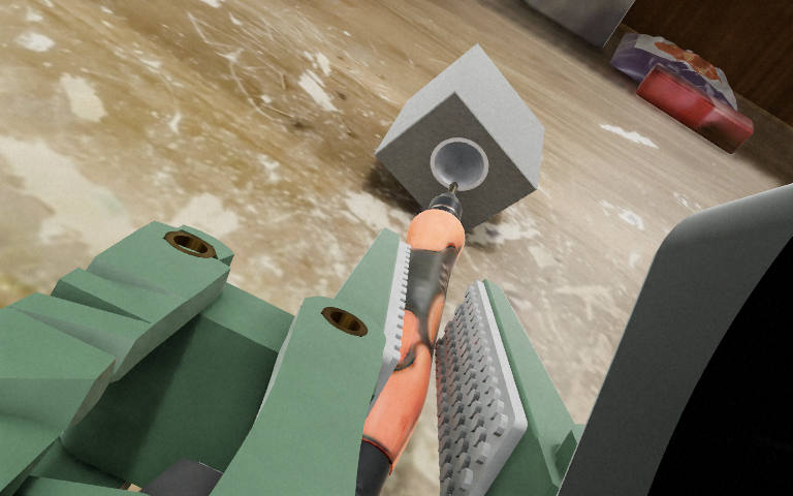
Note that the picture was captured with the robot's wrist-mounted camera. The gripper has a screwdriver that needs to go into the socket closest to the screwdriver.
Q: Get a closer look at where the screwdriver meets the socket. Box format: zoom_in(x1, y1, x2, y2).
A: zoom_in(340, 110, 550, 320)
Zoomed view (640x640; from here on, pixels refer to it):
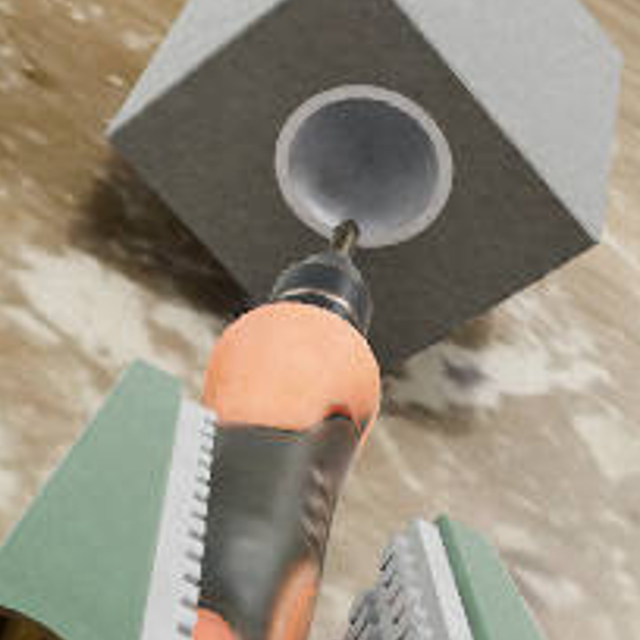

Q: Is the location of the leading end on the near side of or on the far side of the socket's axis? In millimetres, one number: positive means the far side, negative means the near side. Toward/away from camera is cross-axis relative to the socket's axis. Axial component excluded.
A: -4.1
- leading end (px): (351, 220)
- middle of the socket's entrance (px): (362, 168)
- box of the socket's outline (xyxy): [287, 98, 438, 235]
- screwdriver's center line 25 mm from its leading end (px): (310, 337)
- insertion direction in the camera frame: [0.24, -0.56, 0.79]
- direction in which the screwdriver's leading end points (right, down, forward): [0.25, -0.58, 0.78]
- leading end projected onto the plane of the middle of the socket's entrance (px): (378, 142)
